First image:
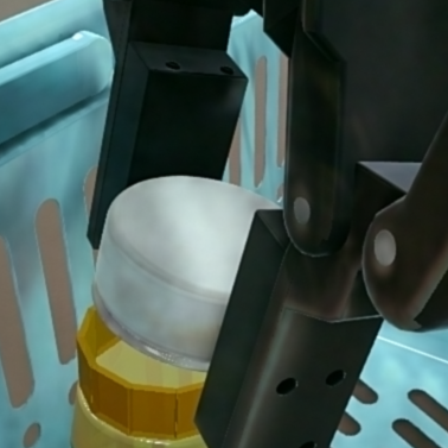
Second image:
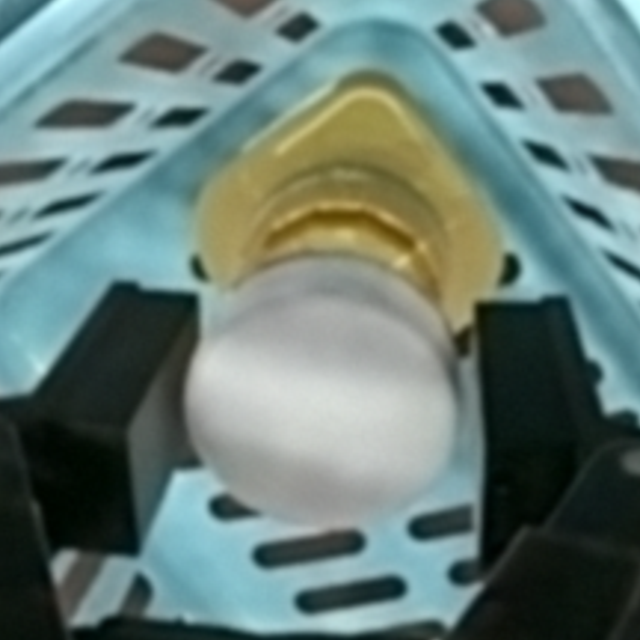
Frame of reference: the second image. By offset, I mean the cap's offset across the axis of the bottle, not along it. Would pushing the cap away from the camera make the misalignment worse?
Yes
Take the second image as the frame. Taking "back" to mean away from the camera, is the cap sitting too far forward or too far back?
too far back
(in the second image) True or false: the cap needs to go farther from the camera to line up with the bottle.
False
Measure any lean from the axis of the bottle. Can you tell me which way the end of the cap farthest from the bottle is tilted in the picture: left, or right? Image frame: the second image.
Left
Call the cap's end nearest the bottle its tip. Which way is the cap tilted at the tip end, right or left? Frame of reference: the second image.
Right
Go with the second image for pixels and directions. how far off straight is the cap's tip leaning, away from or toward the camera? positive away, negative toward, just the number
-9°
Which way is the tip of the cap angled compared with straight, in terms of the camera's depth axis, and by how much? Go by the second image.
Toward the camera, 9°
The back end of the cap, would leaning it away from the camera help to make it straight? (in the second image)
No
